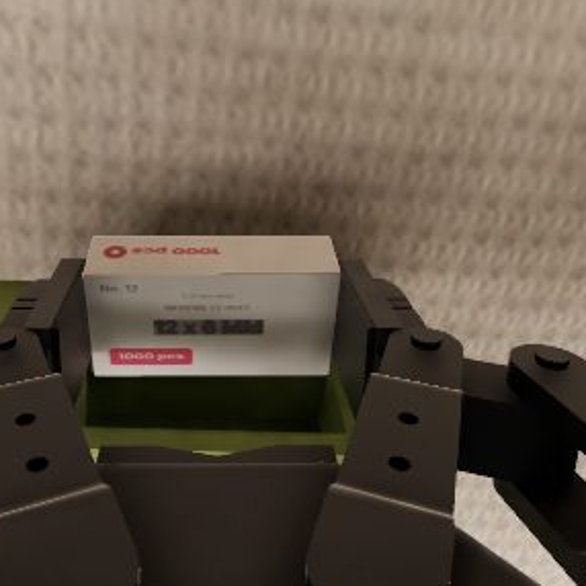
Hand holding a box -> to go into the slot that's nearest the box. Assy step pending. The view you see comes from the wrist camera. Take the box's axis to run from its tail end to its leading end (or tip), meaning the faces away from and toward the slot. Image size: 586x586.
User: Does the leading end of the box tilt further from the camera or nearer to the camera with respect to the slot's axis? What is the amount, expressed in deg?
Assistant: further, 1°

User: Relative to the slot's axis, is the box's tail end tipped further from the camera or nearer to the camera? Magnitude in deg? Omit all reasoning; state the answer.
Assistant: nearer, 1°

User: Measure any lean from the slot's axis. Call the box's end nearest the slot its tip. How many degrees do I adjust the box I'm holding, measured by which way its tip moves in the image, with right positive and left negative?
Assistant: -4°

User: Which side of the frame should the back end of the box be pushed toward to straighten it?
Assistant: Right

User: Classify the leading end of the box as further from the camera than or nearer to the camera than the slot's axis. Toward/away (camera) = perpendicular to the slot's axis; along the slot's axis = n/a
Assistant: further

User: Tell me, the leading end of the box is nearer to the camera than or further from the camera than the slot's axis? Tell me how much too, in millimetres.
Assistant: further, 10 mm

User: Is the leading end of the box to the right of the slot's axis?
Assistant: no

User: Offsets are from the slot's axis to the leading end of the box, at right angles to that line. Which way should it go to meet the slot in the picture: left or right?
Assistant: Right
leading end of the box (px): [211, 354]
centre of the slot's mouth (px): [210, 395]
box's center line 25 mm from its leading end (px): [211, 271]
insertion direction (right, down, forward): [-0.07, 0.87, 0.48]
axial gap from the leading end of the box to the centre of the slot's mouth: 3 mm
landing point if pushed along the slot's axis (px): [210, 363]
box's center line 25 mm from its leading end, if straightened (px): [219, 271]
